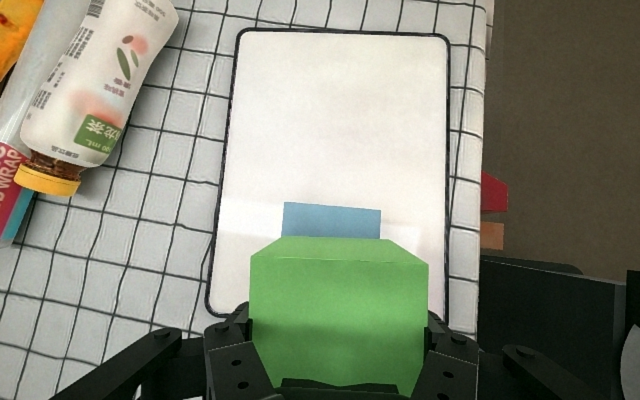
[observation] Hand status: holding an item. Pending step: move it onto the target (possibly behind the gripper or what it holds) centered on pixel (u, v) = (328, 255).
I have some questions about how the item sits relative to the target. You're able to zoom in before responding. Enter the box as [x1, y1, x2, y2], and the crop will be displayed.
[190, 60, 530, 400]
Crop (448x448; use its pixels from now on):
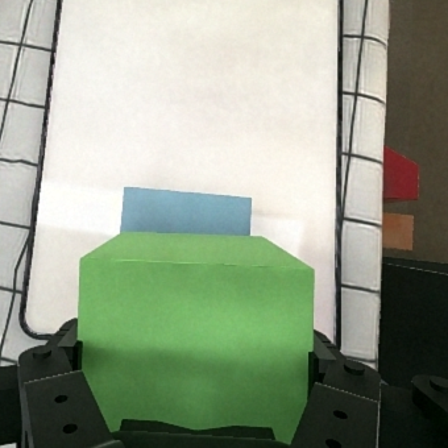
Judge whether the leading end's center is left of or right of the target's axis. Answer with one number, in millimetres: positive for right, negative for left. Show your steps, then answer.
Leading end at (190, 302), target at (182, 257)
Gap along the axis ≈ 5.3 mm
Pushed straight on, it lands at (190, 300)
Its miss has a component of 7.5 px right
Scale that way ≈ 1.91 px/mm
Offset = 7.5 / 1.91 = 3.9 mm
=> 3.9
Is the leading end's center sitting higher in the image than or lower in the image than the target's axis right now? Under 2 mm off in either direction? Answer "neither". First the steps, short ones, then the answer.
Leading end at (190, 302), target at (182, 257)
Gap along the axis ≈ 5.3 mm
Pushed straight on, it lands at (190, 300)
Its miss has a component of 42.9 px down in the image
Scale that way ≈ 1.96 px/mm
Offset = 42.9 / 1.96 = 21.9 mm
=> Lower
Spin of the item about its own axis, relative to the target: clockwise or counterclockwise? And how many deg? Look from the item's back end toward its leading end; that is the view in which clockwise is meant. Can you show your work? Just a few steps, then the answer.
Across its leading end, its midline runs from (120, 299) to (262, 306)
Matched to the target, that would run from (120, 296) to (261, 309)
So it's rolled about 3° counterclockwise
=> Counterclockwise, 3°
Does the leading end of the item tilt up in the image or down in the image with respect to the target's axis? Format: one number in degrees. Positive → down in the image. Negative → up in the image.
-6
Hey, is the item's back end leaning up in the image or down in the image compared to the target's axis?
Down
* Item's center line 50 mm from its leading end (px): (191, 348)
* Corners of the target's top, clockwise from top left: (123, 185), (254, 196), (245, 334), (109, 321)
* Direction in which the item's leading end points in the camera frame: [0.05, 0.02, 1.00]
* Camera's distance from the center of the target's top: 18.7 cm
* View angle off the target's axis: 5°
